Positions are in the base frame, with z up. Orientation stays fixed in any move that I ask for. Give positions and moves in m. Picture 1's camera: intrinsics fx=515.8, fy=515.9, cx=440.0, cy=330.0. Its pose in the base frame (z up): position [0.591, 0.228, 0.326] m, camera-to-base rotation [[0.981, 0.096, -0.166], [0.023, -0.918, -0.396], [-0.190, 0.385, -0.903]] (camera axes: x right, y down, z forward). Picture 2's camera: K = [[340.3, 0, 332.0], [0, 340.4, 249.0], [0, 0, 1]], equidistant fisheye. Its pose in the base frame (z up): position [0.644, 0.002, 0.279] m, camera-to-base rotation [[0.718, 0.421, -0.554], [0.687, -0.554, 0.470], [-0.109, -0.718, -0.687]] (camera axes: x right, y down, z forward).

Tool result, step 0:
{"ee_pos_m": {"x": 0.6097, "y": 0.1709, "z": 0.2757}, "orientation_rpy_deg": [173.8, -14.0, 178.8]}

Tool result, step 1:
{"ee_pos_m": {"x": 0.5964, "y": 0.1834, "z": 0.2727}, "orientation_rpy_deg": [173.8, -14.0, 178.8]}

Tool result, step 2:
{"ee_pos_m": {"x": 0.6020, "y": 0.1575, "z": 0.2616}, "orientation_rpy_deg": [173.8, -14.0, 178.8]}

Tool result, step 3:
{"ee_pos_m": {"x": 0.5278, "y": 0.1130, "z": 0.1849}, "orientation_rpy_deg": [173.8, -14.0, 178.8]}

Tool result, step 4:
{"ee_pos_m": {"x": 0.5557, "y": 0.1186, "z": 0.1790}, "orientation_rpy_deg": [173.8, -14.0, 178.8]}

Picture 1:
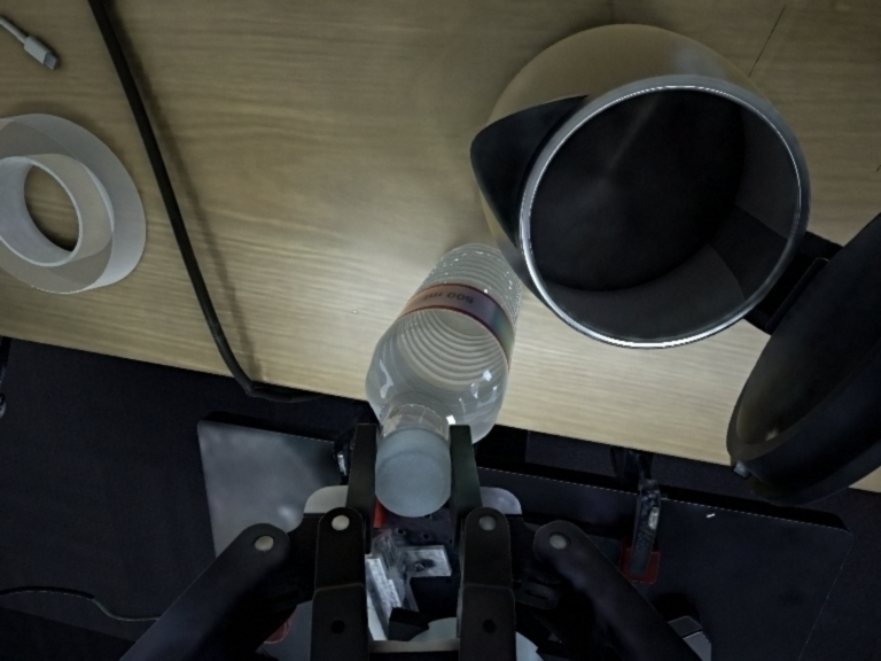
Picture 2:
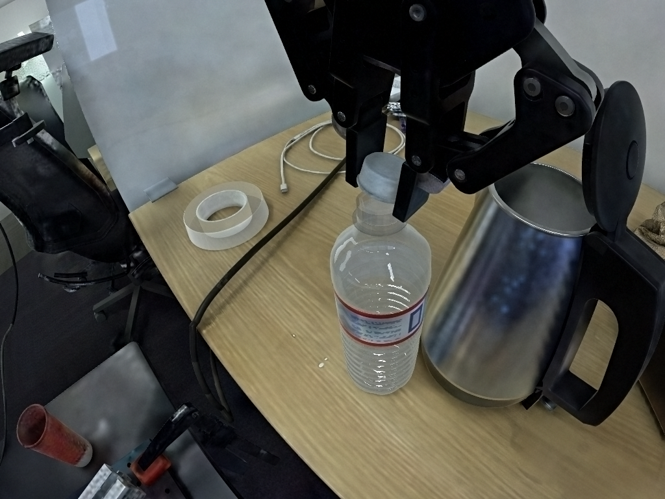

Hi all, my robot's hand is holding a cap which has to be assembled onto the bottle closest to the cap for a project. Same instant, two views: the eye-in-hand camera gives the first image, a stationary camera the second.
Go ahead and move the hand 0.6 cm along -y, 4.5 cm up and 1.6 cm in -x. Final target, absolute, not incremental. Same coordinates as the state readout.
{"x": 0.5397, "y": 0.1126, "z": 0.2240}

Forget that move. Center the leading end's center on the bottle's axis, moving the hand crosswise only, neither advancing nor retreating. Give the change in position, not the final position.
{"x": -0.0036, "y": 0.0002, "z": 0.0000}

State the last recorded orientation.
[173.8, -14.0, 178.8]

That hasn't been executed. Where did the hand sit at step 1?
{"x": 0.5964, "y": 0.1834, "z": 0.2727}
